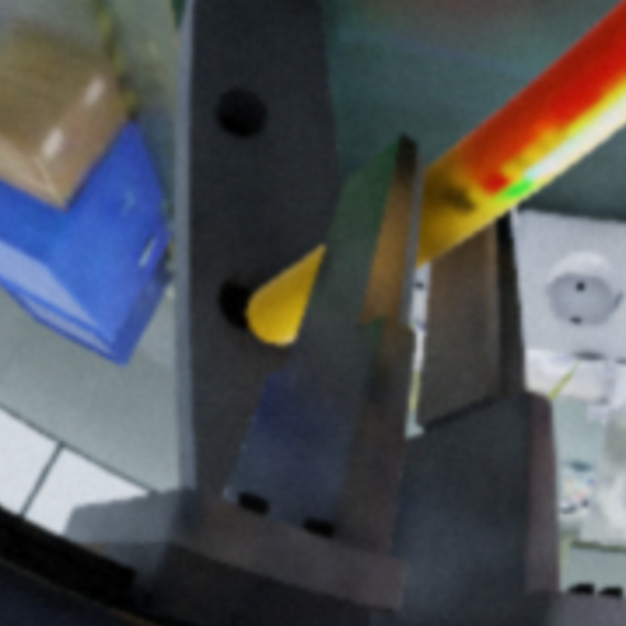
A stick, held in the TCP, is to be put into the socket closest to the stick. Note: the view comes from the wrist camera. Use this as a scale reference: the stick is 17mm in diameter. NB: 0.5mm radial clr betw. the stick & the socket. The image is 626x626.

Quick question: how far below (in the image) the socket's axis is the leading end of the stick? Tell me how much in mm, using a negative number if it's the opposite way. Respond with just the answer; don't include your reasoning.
6

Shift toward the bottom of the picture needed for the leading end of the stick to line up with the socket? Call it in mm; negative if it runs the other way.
-6

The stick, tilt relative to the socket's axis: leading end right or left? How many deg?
left, 16°

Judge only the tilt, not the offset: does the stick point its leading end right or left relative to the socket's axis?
left

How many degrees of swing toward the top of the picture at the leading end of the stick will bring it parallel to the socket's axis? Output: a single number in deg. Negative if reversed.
11

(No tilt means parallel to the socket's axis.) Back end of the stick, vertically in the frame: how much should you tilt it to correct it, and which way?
11°, down
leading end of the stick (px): (270, 318)
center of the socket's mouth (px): (249, 299)
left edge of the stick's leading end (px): (245, 313)

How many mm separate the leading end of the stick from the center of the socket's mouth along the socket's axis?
Unclear at this size: about 0 to 13 mm. A closer look would settle it.
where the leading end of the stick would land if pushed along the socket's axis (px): (264, 321)
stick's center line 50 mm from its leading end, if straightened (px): (338, 276)
